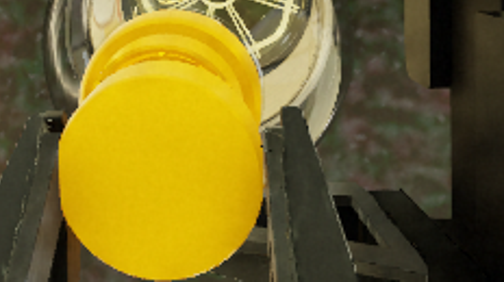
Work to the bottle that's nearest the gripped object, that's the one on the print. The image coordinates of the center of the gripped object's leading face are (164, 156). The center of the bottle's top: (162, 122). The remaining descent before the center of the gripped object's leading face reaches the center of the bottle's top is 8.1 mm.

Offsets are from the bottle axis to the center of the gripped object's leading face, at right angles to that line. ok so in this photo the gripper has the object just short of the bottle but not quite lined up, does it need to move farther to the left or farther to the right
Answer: farther to the left
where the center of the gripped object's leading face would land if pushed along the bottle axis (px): (169, 142)
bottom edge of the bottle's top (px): (161, 199)
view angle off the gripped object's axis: 15 deg
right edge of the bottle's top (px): (242, 125)

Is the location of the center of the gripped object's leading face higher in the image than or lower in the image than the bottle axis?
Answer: lower

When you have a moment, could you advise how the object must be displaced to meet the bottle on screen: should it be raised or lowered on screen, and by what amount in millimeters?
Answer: Raised, 3 mm
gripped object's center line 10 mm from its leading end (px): (158, 174)
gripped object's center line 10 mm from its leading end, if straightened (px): (158, 175)
